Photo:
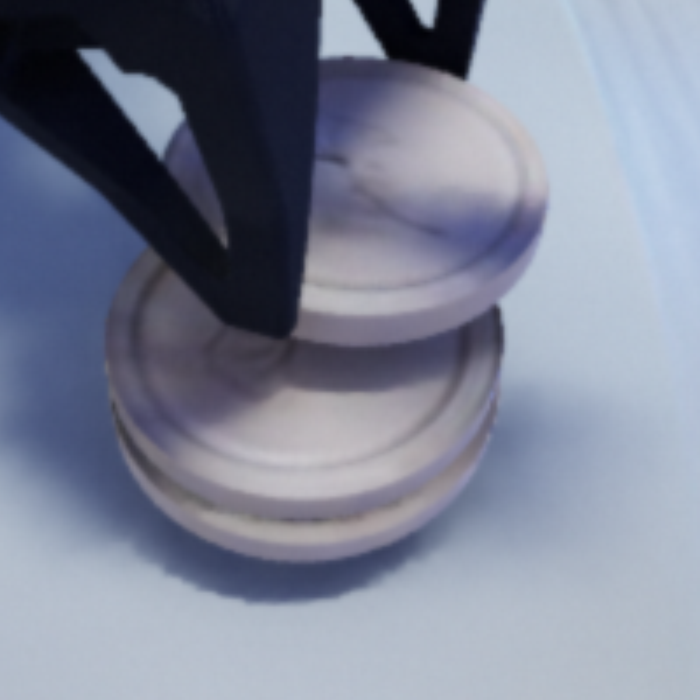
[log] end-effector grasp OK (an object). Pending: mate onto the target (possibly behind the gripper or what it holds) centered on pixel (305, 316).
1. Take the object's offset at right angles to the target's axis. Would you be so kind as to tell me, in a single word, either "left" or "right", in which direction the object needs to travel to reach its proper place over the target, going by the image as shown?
left
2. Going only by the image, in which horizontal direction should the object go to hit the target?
Leftward
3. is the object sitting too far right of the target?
yes
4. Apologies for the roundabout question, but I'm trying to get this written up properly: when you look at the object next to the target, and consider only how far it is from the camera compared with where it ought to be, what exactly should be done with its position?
Move it closer to the camera
